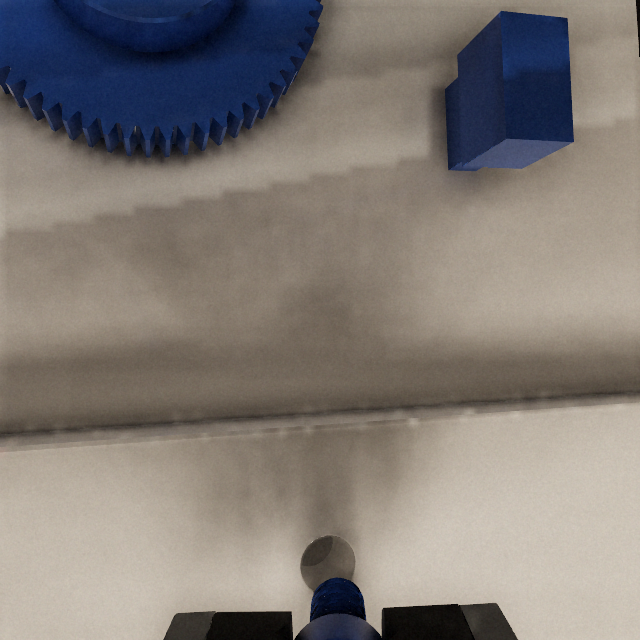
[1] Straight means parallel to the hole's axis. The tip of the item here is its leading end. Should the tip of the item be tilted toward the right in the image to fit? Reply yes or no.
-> no
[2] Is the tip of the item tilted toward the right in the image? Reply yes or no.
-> yes
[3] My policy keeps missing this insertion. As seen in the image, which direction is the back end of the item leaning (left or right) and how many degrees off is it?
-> Left, 15 degrees
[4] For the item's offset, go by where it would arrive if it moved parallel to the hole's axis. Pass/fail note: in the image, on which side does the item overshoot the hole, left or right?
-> Right
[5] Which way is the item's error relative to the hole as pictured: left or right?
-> Right
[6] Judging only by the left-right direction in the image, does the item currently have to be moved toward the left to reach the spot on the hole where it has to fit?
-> Yes
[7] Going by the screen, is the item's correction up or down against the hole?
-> The correction is up on the screen.
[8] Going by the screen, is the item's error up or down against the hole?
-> The error is down on the screen.
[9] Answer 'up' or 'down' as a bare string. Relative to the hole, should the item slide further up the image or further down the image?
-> up
